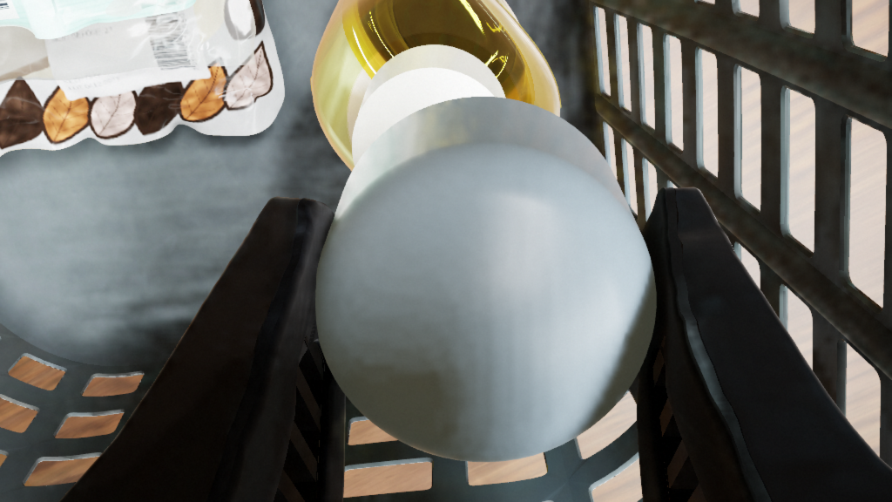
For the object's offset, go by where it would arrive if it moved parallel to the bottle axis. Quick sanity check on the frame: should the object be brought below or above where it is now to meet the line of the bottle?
Below
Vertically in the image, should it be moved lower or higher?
Lower
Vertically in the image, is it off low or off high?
High
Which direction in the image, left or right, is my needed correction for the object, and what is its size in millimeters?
Left, 7.2 mm
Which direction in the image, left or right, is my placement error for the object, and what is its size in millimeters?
Right, 7.2 mm
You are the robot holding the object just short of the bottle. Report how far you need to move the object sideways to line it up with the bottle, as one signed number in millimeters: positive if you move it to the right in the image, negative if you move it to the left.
-7.2 mm
